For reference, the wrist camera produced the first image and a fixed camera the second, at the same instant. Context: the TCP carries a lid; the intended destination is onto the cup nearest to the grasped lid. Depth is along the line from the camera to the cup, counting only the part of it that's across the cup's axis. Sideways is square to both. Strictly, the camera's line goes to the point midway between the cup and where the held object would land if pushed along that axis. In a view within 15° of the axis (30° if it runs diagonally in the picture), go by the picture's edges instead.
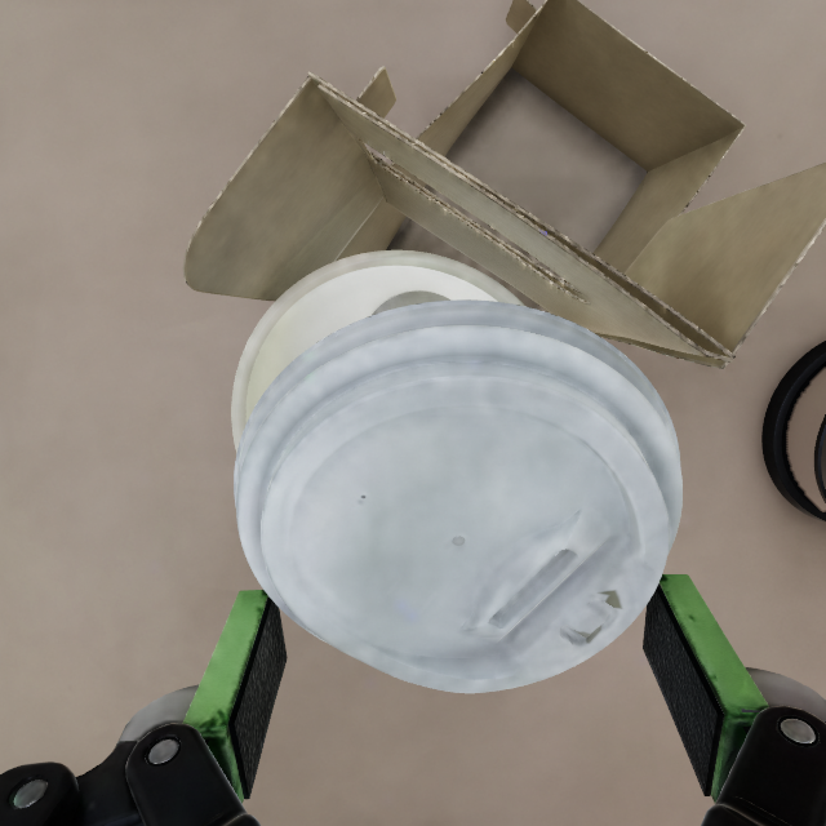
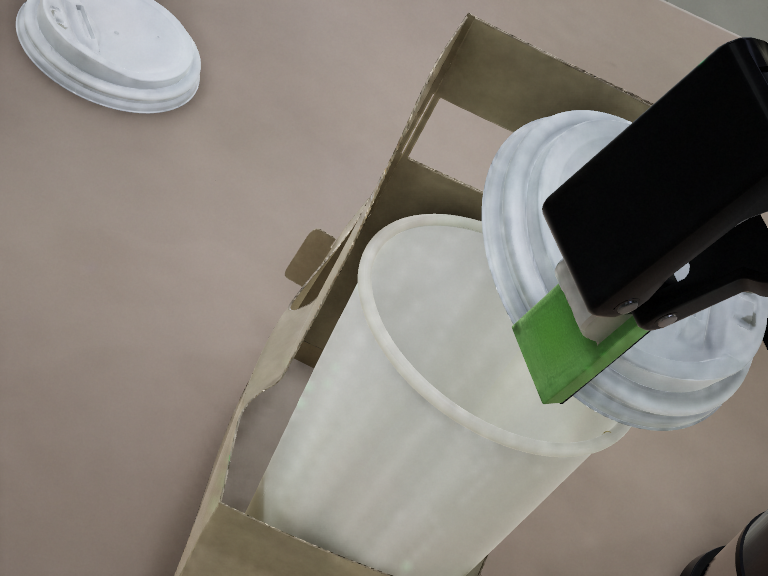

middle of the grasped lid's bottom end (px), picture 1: (455, 506)
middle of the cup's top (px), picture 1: (400, 426)
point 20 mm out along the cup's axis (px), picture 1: (395, 447)
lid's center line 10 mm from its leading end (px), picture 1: (457, 539)
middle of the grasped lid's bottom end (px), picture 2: (618, 269)
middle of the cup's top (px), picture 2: (506, 323)
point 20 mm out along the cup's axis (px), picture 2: (541, 275)
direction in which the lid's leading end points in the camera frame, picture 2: [-0.55, 0.39, 0.74]
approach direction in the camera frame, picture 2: [-0.43, 0.67, 0.60]
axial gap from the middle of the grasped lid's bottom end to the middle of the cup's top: 33.1 mm
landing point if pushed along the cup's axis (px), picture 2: (557, 348)
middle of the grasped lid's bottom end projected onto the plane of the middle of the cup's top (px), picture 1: (452, 461)

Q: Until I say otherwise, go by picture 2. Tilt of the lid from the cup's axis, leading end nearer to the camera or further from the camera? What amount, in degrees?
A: 10° further

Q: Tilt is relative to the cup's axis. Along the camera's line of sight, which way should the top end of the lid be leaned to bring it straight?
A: Away from the camera

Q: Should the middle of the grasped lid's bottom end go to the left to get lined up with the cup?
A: yes

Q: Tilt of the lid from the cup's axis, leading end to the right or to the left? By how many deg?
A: 16° left

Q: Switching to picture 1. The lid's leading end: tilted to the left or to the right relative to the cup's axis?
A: left

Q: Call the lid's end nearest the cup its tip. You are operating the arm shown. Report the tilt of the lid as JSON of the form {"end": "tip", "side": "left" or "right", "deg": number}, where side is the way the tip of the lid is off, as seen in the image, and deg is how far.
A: {"end": "tip", "side": "left", "deg": 3}
